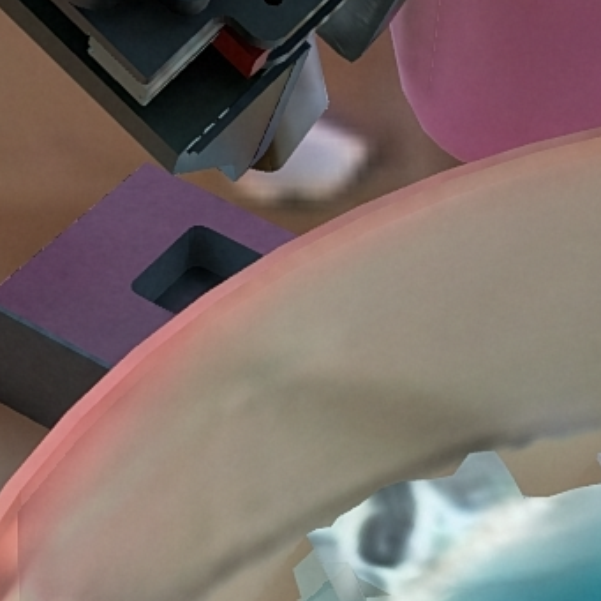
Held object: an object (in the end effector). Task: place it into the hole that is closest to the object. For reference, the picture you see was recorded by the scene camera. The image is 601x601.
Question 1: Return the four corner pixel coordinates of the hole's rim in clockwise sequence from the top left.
(122, 287), (196, 222), (313, 280), (241, 348)
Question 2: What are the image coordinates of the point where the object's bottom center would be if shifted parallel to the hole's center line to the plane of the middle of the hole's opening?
(236, 287)
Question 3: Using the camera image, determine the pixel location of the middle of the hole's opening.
(218, 283)
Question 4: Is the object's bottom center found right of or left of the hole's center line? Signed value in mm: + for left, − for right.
-3
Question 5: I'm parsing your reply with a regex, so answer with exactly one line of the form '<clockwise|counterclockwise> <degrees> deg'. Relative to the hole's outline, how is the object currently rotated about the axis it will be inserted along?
counterclockwise 3.5 deg
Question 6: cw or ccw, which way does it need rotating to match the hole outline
cw
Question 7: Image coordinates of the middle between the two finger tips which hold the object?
(236, 55)
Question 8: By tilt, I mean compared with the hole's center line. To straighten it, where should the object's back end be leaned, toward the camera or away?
It should be leaned toward the camera.
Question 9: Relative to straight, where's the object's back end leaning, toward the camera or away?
It's leaning away from the camera.
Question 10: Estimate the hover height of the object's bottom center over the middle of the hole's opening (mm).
33
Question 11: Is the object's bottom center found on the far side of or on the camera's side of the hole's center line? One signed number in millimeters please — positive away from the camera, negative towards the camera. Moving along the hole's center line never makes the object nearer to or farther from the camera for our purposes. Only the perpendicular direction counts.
-1
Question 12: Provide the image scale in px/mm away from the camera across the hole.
4.2
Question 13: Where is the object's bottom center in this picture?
(246, 124)
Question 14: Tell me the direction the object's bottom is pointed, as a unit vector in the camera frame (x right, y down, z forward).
[0.16, 0.77, 0.62]
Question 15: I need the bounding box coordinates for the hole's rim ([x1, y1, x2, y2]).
[122, 222, 313, 348]
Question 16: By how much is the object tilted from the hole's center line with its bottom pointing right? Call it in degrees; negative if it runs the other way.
13.1
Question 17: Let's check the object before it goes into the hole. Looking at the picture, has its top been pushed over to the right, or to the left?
Left
